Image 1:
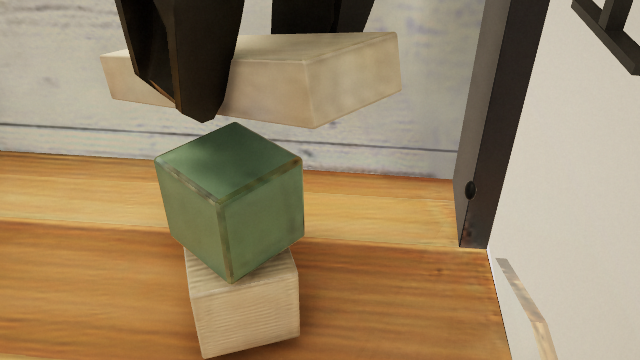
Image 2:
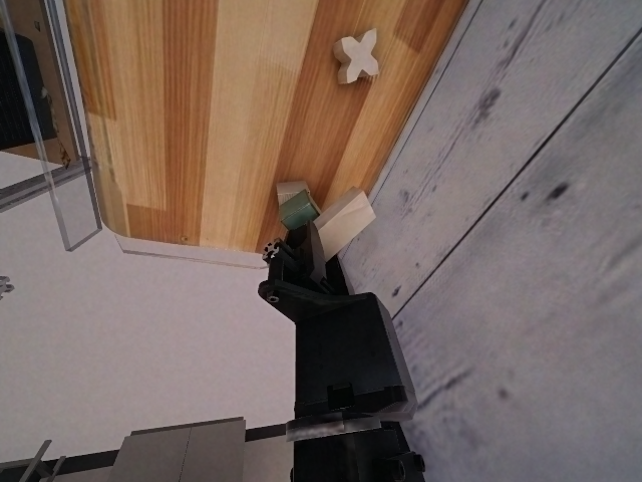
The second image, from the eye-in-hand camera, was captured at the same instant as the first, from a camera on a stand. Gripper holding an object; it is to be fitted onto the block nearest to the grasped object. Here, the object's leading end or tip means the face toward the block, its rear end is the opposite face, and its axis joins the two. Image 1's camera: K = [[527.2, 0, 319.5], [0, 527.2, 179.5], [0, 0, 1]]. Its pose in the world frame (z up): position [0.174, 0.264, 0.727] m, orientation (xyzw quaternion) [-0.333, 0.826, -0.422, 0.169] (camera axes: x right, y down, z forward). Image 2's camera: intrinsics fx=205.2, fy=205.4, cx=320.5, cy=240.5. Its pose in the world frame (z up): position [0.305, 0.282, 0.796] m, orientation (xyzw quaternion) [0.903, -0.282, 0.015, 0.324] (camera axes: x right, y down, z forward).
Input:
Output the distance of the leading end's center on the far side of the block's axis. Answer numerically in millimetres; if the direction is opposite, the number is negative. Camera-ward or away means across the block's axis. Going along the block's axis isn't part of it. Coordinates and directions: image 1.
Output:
10.3
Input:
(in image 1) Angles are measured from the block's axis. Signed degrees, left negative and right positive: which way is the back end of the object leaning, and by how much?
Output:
-5°
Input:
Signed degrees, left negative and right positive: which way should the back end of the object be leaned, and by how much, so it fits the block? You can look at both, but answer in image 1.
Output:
+5°
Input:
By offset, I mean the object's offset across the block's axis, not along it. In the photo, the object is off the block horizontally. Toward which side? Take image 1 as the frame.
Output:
The right side
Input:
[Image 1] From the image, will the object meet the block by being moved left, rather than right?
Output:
Yes
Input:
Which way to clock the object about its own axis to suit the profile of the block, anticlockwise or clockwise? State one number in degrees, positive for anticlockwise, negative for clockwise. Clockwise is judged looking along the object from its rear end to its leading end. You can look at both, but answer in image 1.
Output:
-1
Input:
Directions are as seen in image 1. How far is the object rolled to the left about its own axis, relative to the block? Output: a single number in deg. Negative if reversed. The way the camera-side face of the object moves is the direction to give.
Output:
-1
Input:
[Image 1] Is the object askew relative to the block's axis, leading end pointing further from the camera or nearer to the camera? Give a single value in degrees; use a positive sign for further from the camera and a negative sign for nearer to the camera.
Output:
-15
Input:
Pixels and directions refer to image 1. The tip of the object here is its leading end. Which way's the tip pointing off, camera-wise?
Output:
Toward the camera.
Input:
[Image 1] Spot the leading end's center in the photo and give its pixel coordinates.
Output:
[235, 96]
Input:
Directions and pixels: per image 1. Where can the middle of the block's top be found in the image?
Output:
[227, 156]
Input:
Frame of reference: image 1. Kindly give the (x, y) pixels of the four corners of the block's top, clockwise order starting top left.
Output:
[149, 156], [235, 118], [306, 156], [218, 205]
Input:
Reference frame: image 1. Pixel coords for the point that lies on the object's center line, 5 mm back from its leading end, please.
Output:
[232, 78]
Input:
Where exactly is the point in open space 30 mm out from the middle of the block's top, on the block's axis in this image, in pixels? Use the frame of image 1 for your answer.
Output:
[215, 50]
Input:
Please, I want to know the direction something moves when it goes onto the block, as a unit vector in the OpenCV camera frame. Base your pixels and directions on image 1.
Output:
[0.00, 0.81, 0.59]
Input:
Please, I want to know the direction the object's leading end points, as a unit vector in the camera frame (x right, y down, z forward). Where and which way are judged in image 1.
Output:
[0.14, 0.92, 0.38]
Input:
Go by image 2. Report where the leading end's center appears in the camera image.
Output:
[319, 235]
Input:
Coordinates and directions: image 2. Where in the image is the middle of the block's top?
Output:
[304, 223]
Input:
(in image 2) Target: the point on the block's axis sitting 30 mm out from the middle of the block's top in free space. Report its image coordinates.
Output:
[310, 245]
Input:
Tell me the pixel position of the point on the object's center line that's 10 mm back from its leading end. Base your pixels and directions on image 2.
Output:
[325, 241]
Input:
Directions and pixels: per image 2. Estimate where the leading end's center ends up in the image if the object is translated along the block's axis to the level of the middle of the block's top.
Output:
[316, 227]
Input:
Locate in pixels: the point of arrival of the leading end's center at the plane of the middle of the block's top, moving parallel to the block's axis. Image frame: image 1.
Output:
[239, 135]
